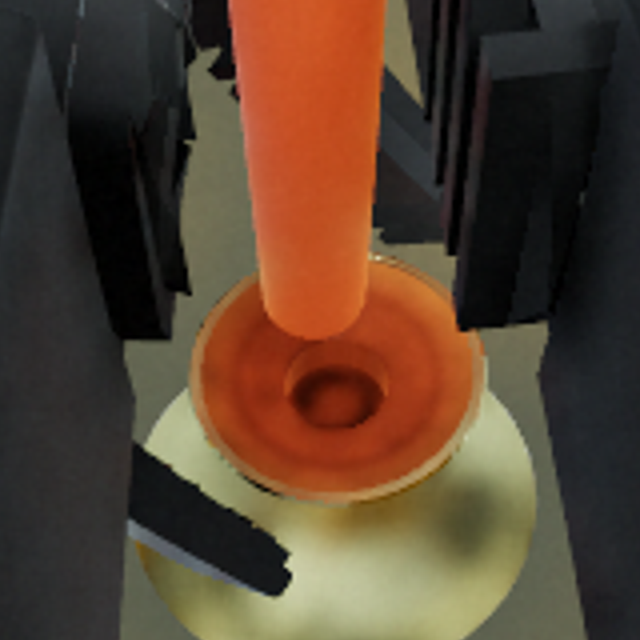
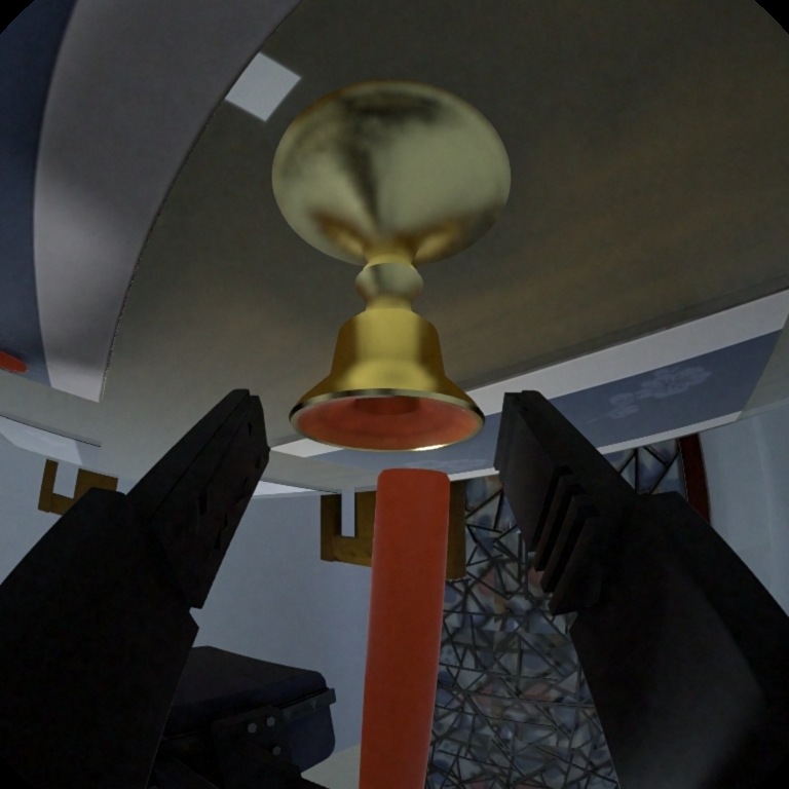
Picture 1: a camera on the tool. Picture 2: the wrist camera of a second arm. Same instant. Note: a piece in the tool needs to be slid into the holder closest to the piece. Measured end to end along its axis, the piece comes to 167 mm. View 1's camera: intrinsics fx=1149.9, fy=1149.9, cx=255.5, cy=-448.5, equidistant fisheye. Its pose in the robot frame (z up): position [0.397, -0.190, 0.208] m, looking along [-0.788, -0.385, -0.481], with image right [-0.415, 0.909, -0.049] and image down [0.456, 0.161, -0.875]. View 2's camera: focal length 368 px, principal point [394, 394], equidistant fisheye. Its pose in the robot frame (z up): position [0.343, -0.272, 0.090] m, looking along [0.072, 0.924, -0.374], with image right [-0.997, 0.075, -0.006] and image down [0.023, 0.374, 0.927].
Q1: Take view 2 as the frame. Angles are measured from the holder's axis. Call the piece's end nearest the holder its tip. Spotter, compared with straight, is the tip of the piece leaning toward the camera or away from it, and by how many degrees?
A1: Toward the camera, 1.8°
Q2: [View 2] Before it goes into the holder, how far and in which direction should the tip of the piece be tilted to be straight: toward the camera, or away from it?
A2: 1.8° away from the camera
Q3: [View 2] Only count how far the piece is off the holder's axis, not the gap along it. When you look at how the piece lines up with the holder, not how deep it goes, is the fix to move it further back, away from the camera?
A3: Yes
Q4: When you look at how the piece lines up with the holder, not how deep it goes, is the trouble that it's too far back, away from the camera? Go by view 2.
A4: No
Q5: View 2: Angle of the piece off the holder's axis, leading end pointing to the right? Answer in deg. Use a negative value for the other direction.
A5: +3.3
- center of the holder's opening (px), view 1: [337, 370]
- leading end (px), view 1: [314, 296]
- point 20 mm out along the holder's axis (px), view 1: [338, 307]
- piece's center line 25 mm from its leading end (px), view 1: [312, 211]
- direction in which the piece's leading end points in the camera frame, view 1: [0.05, 0.84, 0.54]
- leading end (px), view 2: [414, 473]
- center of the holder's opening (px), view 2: [386, 430]
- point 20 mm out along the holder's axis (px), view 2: [385, 543]
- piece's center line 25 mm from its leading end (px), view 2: [404, 627]
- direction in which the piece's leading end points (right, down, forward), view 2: [0.06, -0.94, 0.34]
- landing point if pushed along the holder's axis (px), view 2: [413, 421]
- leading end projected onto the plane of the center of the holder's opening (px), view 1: [315, 323]
